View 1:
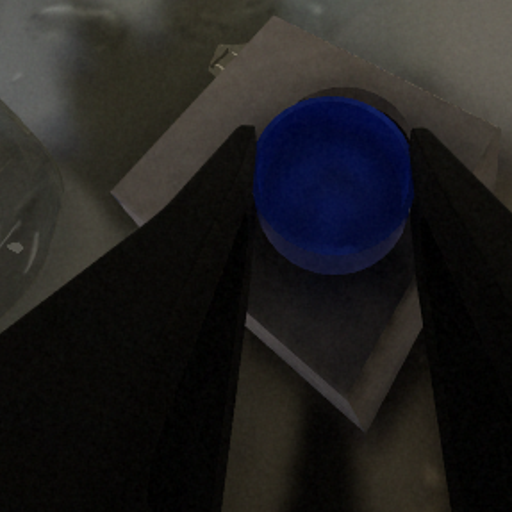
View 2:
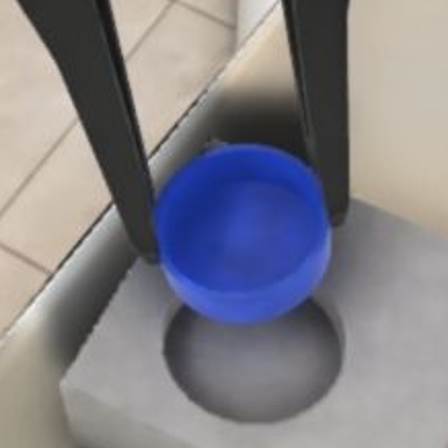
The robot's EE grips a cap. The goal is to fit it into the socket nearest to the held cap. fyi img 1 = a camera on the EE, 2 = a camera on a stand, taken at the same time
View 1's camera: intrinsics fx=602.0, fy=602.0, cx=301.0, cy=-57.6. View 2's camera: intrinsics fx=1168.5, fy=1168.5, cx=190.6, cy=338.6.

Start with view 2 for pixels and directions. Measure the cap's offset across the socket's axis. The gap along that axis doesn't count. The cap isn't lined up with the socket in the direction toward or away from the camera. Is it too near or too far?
Too far
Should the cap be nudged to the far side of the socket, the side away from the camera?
No
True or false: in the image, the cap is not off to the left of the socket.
False
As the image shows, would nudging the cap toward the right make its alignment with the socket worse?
No
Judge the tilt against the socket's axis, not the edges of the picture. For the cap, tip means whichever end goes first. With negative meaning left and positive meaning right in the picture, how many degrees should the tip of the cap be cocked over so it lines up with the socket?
-8.5°
